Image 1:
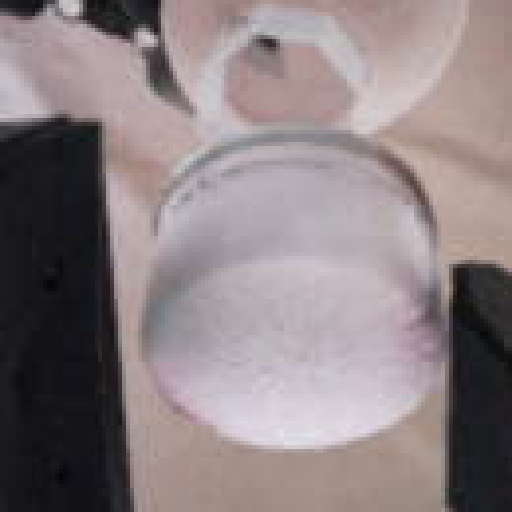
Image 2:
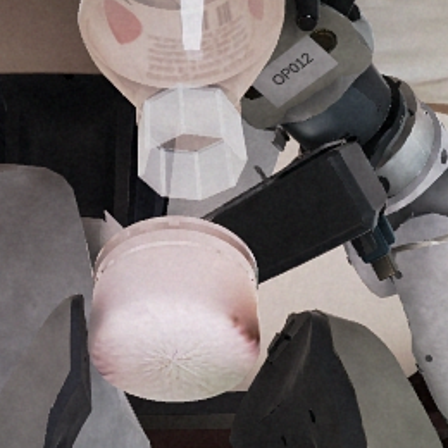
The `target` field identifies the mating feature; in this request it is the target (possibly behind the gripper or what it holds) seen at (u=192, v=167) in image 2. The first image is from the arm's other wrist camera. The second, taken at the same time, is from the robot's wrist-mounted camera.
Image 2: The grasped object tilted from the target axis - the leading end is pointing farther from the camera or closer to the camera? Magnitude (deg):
16.5° farther
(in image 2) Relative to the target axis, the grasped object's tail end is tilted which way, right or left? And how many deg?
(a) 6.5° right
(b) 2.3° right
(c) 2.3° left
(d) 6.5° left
c
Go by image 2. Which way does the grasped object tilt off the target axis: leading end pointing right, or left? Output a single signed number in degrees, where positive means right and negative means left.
2.3
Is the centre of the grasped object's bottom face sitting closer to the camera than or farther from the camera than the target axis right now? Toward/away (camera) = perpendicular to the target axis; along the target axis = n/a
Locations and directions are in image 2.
closer
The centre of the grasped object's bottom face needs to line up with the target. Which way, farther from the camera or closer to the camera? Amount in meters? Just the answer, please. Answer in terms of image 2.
0.0049 m farther
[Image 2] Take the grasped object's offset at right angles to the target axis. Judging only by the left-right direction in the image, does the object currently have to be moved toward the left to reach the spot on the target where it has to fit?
No
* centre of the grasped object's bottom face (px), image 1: [295, 236]
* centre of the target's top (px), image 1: [278, 113]
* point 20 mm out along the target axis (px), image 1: [261, 160]
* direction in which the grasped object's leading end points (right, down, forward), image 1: [-0.01, -0.61, 0.79]
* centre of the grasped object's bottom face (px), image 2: [175, 280]
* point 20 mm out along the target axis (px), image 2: [197, 235]
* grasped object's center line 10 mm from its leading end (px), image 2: [175, 317]
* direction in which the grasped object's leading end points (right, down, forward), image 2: [0.00, -0.66, 0.76]
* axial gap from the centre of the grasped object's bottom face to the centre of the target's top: 0.0339 m
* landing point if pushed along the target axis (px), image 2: [170, 155]
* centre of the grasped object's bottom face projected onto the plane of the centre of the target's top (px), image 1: [316, 138]
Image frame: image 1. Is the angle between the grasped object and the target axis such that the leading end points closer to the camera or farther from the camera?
closer
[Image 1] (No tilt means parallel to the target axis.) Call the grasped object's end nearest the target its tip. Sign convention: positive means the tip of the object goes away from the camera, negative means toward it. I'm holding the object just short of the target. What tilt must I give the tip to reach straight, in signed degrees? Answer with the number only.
14.4
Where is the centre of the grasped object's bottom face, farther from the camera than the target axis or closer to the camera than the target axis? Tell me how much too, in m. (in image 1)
0.0024 m farther
